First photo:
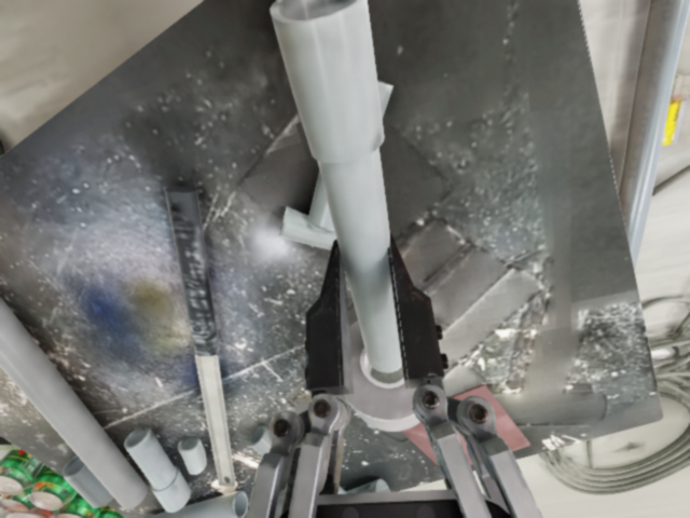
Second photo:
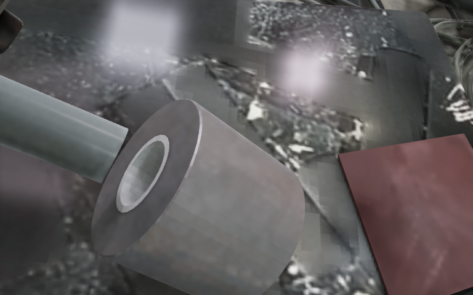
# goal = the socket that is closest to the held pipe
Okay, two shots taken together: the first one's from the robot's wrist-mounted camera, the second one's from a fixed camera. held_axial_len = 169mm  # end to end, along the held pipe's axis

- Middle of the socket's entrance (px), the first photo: (386, 361)
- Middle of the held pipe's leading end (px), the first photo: (385, 357)
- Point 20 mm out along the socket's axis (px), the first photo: (384, 351)
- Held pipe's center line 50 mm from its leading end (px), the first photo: (374, 301)
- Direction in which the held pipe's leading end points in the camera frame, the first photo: [0.18, 0.72, 0.67]
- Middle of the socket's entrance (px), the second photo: (141, 172)
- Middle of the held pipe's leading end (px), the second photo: (116, 156)
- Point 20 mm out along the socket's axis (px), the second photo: (95, 146)
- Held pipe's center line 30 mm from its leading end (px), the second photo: (31, 123)
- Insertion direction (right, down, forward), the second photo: [0.71, 0.49, 0.51]
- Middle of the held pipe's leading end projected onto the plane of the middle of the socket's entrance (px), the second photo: (143, 171)
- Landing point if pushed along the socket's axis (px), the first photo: (387, 362)

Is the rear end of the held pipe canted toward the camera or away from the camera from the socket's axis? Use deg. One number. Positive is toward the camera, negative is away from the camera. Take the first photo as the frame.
-15

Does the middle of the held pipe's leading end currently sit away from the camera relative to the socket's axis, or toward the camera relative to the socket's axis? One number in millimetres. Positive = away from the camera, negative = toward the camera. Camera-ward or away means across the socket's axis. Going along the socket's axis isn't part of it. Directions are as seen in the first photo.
-0.9

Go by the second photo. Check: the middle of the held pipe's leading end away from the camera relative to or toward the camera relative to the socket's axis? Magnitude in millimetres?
Toward, 0.7 mm

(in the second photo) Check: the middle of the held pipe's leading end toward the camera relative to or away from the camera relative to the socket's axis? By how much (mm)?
Toward, 0.7 mm
